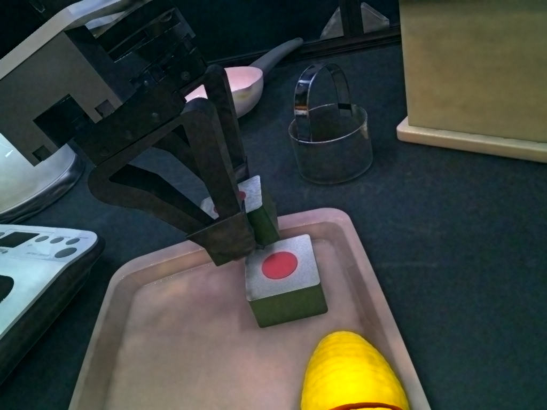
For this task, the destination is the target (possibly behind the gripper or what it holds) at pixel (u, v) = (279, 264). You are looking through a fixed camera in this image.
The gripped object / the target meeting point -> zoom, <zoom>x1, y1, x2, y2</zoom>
<zoom>160, 130, 370, 340</zoom>
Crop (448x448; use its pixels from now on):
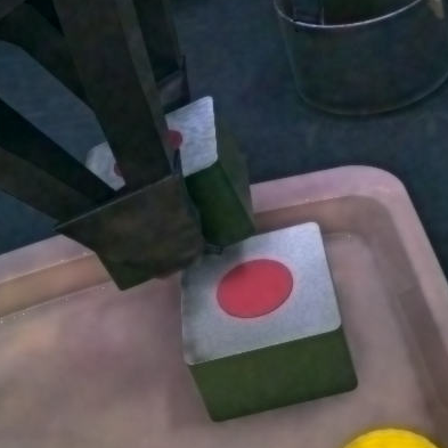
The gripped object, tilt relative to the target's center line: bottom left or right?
Right
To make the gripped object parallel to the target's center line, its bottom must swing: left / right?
Left
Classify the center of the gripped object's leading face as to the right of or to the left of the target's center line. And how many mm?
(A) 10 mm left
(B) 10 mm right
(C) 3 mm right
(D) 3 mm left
A
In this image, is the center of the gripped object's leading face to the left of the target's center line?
Yes
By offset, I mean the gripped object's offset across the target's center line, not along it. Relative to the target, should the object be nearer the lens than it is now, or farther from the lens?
Nearer
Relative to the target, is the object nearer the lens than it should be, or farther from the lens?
Farther
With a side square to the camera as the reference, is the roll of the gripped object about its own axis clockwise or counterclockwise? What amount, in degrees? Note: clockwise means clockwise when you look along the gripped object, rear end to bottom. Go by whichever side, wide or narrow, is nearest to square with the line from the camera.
Clockwise, 15°
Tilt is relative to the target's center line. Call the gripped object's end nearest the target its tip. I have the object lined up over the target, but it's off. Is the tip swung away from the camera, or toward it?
Toward the camera.
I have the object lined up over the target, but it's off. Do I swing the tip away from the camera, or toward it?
Away from the camera.
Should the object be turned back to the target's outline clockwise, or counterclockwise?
clockwise
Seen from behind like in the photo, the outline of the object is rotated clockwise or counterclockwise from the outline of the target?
counterclockwise
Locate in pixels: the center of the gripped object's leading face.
(187, 224)
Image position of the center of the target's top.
(254, 286)
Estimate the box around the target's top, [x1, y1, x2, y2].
[178, 217, 342, 365]
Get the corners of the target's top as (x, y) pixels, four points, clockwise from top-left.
(178, 252), (317, 217), (342, 326), (181, 365)
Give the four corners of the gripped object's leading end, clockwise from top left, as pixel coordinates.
(127, 213), (247, 161), (258, 237), (119, 295)
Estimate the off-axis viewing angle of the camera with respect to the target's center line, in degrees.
47°
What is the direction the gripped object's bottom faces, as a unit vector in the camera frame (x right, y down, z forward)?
[0.42, 0.79, 0.44]
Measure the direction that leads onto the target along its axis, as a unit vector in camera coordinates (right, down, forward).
[0.25, 0.77, 0.58]
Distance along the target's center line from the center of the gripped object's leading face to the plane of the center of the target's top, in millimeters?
6 mm
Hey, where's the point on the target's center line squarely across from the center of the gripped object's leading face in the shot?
(247, 268)
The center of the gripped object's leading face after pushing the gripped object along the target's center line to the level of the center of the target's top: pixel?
(193, 241)
